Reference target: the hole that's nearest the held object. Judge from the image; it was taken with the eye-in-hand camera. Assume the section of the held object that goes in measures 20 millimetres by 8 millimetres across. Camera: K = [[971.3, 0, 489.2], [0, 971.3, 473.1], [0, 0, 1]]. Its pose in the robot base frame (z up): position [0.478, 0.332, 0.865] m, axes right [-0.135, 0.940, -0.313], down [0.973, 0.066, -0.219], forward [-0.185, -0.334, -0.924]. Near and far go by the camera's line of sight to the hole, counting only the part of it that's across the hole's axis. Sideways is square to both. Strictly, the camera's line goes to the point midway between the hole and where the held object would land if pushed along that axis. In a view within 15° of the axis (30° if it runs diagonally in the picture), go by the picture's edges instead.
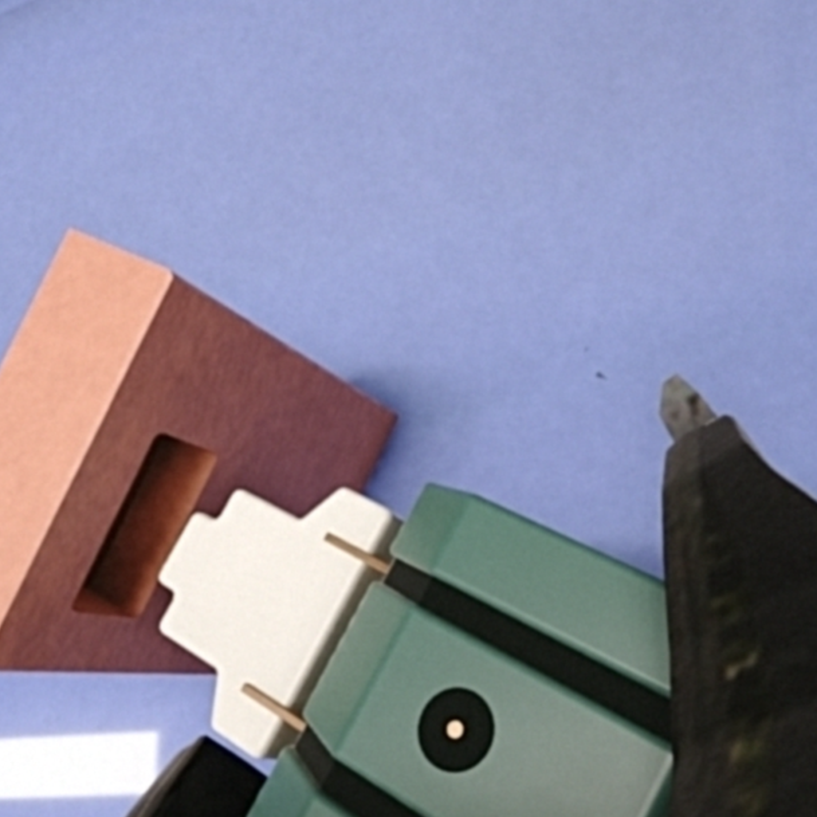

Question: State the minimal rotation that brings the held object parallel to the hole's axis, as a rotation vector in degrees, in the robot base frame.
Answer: [-4, 2, 0]

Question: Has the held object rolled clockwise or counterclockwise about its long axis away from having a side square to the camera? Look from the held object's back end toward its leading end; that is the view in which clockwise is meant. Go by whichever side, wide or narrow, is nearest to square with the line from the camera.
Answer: counterclockwise

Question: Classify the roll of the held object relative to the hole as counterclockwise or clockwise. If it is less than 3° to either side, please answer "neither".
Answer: clockwise

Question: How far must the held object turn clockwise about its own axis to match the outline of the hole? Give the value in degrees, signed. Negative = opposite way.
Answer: -5

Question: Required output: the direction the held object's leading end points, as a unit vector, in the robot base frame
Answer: [-0.33, -0.94, -0.08]

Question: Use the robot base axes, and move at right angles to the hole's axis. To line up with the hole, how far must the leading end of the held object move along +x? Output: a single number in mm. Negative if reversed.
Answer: 0.7

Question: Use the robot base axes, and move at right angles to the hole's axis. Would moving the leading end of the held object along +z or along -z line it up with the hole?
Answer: -z

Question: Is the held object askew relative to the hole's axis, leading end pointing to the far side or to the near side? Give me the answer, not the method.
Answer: far side

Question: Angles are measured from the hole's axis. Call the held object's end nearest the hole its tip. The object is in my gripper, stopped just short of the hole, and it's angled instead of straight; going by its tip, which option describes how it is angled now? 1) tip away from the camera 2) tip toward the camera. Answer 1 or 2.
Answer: 1

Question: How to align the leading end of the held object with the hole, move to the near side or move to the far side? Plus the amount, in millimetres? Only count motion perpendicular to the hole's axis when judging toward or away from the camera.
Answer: 2.5 mm to the far side

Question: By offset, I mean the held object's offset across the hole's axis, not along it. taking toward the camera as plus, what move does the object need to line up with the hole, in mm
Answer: -2.5 mm

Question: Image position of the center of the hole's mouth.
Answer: (147, 528)

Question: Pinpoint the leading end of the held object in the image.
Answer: (193, 551)

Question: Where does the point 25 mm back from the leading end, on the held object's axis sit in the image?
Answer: (336, 635)

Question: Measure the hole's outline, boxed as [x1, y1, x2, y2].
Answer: [68, 430, 219, 618]

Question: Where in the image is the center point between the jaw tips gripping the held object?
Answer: (470, 638)

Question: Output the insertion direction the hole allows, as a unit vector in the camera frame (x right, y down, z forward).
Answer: [-0.85, -0.38, 0.38]

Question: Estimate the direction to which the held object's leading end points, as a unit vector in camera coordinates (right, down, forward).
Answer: [-0.82, -0.36, 0.45]

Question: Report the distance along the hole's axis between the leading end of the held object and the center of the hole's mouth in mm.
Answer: 10.0 mm

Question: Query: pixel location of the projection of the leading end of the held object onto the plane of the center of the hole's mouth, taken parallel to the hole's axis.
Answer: (138, 520)

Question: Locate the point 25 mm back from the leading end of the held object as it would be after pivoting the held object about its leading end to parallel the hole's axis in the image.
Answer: (345, 636)
